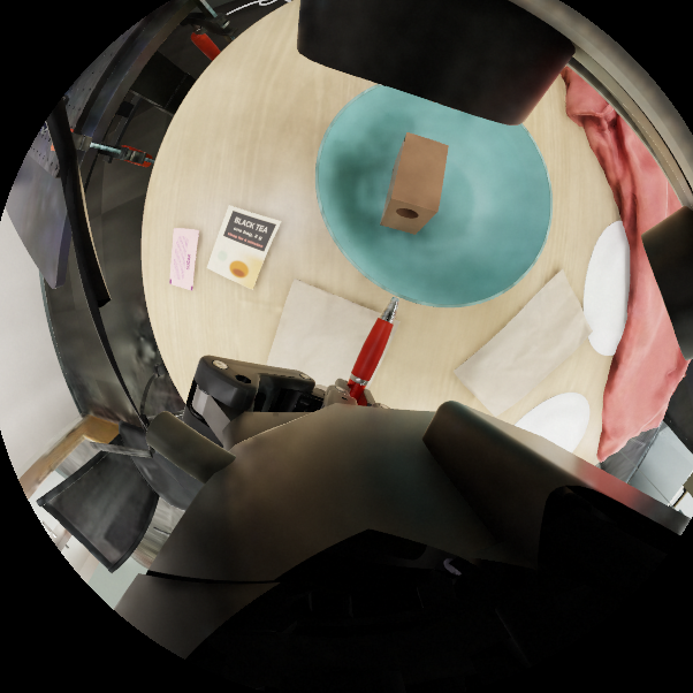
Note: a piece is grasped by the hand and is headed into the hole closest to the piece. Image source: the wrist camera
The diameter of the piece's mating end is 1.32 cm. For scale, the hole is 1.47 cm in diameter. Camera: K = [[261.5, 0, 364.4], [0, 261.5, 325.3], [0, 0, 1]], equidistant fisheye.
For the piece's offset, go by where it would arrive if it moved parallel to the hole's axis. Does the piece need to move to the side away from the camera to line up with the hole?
Yes

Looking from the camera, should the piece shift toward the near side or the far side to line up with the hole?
Far side

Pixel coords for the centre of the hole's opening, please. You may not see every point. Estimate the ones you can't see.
[407, 213]

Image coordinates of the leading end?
[396, 297]

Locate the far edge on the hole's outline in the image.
[406, 217]

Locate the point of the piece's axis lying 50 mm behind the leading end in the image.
[361, 373]

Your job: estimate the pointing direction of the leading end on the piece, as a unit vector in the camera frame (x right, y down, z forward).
[0.41, -0.91, -0.07]

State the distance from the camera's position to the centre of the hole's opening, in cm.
17.2 cm

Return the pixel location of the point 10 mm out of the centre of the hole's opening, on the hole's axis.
[404, 227]

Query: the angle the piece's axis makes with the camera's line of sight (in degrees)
86 deg

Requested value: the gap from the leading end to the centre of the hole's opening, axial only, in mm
55.2 mm

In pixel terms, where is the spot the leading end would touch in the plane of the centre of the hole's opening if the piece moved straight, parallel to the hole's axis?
[414, 213]
